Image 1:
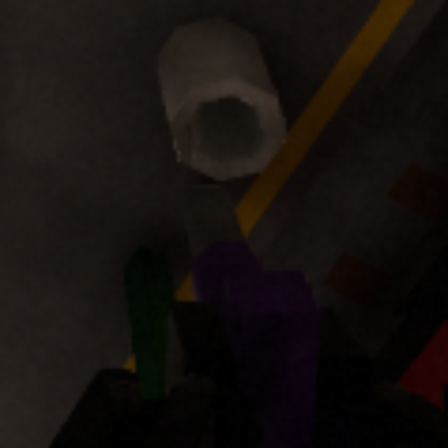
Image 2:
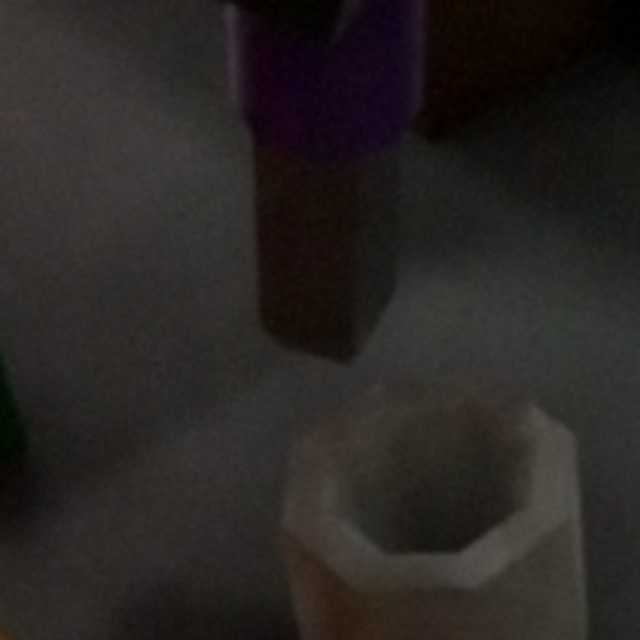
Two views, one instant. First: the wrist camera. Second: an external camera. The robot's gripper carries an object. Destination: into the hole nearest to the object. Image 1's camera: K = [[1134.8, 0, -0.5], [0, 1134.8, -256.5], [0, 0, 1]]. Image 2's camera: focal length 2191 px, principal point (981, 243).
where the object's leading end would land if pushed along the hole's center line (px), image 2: (341, 402)
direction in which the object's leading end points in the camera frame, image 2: [-0.20, 0.70, 0.68]
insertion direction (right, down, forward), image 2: [-0.08, 0.74, 0.67]
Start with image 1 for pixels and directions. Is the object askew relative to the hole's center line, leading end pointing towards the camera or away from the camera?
away
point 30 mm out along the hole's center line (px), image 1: (259, 233)
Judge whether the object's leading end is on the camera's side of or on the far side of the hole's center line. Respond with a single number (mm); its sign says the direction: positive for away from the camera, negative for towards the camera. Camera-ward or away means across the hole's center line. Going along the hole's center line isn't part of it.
8
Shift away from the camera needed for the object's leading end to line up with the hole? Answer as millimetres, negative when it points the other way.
-8
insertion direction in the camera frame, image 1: [0.02, -0.26, 0.96]
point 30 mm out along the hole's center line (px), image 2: (391, 189)
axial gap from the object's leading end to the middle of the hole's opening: 8 mm
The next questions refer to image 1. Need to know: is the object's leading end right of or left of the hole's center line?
left
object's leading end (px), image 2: (329, 332)
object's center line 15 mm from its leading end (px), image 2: (328, 196)
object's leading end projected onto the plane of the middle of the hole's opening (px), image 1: (196, 173)
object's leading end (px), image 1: (202, 198)
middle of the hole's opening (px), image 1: (228, 130)
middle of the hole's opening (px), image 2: (430, 478)
